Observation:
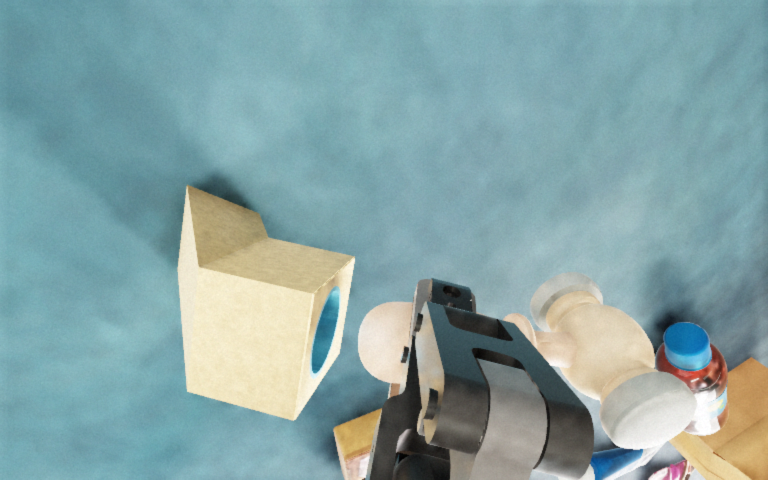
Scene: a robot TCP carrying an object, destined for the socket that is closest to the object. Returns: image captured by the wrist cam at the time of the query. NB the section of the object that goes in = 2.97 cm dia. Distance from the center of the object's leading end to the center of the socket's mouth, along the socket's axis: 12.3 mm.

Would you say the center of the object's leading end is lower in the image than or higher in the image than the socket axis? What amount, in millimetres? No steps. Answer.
0.1 mm lower
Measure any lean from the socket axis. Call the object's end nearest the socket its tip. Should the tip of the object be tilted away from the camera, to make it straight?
Yes
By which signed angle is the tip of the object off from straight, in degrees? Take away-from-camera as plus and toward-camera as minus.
-21°
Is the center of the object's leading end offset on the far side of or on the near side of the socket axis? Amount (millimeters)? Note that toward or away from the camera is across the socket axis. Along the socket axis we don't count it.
2.4 mm to the far side
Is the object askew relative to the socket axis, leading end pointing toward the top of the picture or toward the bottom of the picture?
Down
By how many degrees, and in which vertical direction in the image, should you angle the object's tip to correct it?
11° up
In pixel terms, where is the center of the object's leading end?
(359, 340)
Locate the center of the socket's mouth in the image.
(326, 331)
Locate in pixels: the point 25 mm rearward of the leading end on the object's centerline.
(424, 342)
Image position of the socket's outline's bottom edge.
(315, 373)
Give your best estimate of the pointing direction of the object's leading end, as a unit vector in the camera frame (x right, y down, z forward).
[-0.96, -0.10, -0.25]
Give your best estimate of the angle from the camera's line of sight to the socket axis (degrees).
78
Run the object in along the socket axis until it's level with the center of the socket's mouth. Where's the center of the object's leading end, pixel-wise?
(327, 332)
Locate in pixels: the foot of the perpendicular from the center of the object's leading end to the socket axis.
(358, 339)
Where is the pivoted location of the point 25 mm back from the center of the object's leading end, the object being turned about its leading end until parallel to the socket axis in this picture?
(426, 356)
